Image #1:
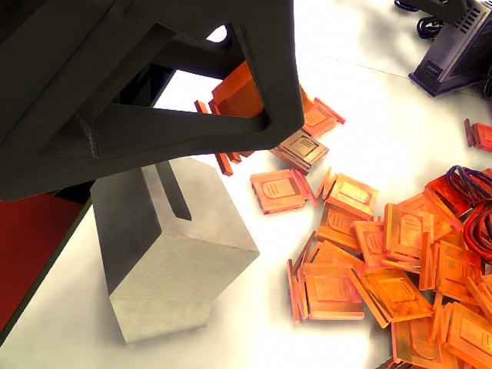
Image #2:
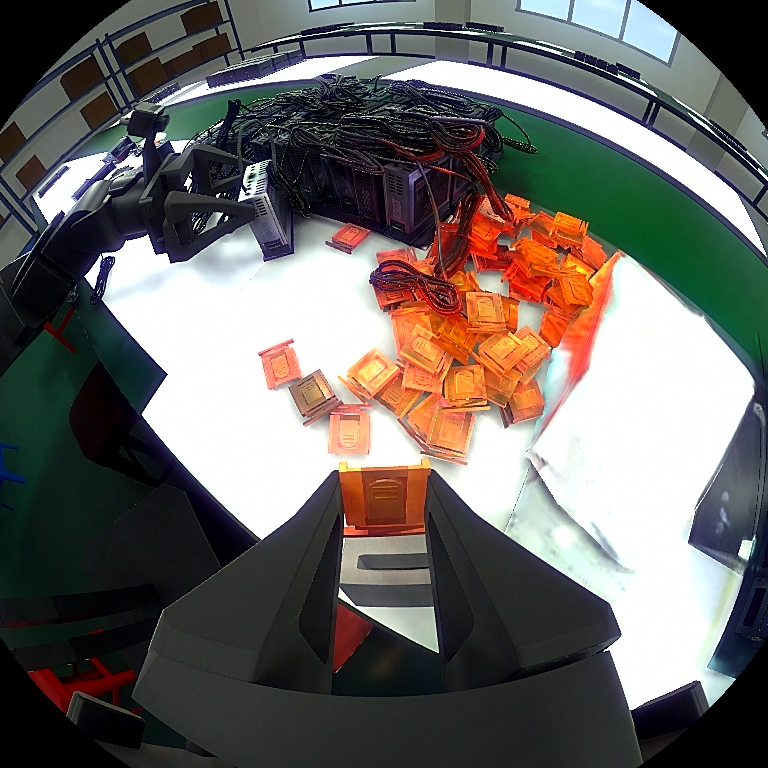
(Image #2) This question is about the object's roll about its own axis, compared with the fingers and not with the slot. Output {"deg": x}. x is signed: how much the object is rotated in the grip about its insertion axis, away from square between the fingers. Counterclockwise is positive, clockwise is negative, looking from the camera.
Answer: {"deg": 2}

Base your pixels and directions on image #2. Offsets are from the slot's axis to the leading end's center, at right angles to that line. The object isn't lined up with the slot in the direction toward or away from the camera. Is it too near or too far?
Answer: Too far

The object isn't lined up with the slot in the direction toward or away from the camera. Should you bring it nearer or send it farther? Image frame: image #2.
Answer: Nearer

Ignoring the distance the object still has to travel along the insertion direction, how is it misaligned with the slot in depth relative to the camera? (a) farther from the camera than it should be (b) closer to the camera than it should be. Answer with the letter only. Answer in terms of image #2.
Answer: a

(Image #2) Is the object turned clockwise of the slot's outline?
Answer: No.

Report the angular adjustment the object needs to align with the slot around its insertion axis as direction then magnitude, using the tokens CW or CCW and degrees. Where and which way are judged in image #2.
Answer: CW 8

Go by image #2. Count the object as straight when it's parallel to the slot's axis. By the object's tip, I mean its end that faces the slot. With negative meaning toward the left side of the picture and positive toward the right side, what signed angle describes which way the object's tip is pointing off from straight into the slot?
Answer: -12°
